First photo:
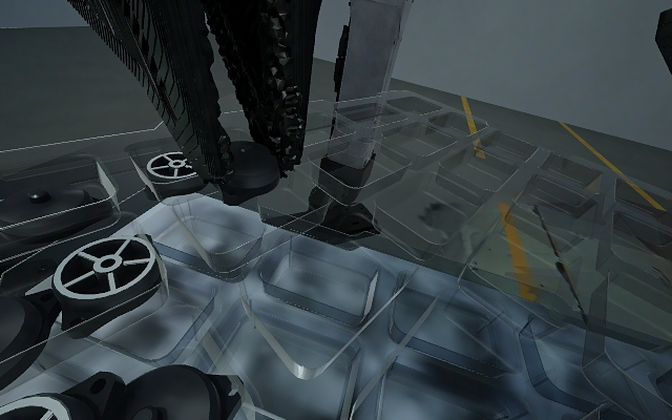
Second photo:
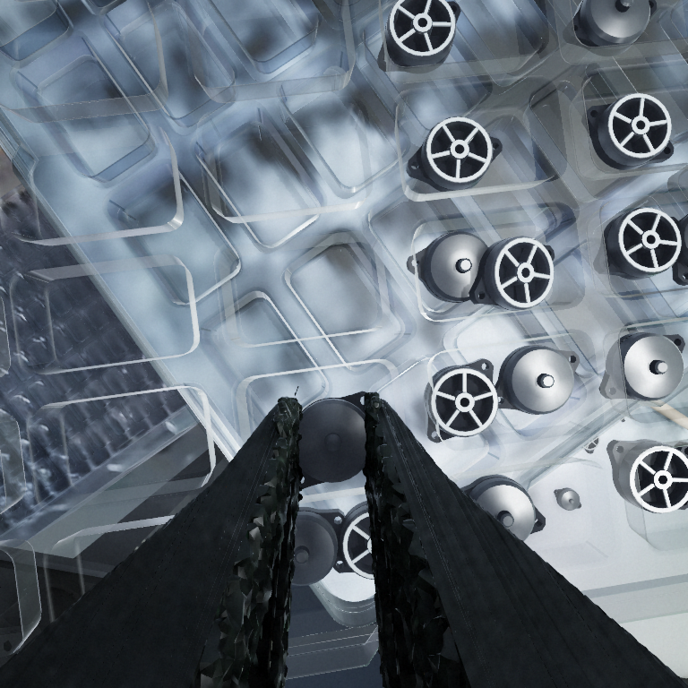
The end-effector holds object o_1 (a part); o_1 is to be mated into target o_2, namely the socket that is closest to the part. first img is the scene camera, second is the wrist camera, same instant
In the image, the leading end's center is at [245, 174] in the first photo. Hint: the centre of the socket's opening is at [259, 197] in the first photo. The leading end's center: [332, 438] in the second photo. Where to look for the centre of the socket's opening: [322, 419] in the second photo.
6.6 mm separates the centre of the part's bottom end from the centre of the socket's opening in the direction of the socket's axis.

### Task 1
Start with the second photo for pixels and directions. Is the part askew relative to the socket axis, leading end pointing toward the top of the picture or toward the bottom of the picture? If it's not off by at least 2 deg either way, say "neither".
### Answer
down
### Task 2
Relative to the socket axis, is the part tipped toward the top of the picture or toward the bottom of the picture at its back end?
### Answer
up
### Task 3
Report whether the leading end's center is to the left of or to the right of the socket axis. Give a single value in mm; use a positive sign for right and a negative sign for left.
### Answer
2.4
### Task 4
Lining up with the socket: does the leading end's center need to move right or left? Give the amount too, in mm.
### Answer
2.4 mm left
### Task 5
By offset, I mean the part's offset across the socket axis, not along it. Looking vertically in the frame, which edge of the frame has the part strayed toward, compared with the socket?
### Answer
The bottom edge
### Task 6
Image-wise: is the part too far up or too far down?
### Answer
Too far down
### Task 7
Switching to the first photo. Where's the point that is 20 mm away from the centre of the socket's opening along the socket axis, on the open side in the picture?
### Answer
[258, 134]
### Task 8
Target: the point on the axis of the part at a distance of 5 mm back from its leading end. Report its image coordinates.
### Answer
[245, 159]
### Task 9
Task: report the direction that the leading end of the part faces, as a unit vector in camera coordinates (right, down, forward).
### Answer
[-0.22, 0.72, 0.66]
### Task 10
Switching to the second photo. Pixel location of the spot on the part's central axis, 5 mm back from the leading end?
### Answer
[332, 440]
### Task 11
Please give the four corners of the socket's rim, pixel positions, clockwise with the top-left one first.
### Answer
[231, 378], [398, 355], [412, 460], [245, 484]
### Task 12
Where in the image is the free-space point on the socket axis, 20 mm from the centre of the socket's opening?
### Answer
[321, 433]
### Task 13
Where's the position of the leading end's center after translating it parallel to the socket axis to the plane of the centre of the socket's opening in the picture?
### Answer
[332, 433]
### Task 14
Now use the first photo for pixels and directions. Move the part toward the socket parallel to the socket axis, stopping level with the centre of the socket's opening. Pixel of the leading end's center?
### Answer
[246, 193]
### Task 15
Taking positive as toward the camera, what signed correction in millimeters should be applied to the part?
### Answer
+2.2 mm
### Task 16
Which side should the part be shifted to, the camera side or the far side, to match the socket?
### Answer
The camera side, 2.2 mm.
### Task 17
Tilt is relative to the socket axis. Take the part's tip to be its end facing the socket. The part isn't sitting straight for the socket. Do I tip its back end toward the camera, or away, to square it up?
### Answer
Away
